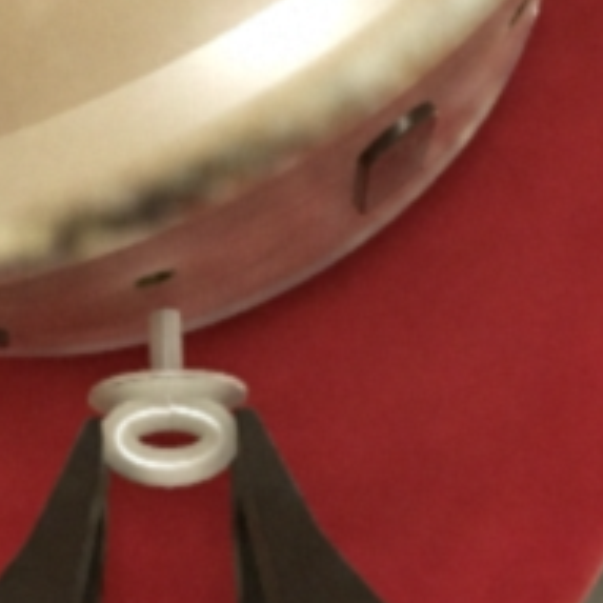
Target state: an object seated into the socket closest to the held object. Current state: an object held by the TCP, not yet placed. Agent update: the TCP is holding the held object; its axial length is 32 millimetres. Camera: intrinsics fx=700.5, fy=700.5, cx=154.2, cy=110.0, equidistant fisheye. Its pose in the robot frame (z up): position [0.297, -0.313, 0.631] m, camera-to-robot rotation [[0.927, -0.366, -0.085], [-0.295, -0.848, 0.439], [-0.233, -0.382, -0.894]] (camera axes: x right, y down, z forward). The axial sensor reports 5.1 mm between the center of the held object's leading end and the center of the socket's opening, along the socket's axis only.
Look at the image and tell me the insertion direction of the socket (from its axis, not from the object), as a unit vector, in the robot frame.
[0.00, 1.00, 0.00]
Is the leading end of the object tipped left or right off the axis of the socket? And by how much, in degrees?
14° right
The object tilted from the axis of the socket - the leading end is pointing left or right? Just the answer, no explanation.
Right
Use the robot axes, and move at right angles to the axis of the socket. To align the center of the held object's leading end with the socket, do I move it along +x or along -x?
+x
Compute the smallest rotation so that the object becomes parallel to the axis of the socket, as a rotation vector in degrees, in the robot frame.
[17, 0, 12]
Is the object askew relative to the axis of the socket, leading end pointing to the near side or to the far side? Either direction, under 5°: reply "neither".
Far side
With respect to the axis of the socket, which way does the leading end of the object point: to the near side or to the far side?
Far side
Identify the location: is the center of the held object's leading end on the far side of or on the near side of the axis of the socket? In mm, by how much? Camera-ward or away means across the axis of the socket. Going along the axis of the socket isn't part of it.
Hard to tell from this view: somewhere between 1 mm to the near side and 10 mm to the far side. A closer look or another angle would help.
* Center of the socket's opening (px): (154, 280)
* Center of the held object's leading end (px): (164, 315)
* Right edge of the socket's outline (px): (172, 274)
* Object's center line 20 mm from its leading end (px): (168, 420)
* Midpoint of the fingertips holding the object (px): (169, 431)
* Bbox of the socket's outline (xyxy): [137, 273, 172, 286]
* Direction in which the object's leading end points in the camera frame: [-0.03, -0.76, 0.65]
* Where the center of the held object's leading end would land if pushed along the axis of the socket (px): (156, 289)
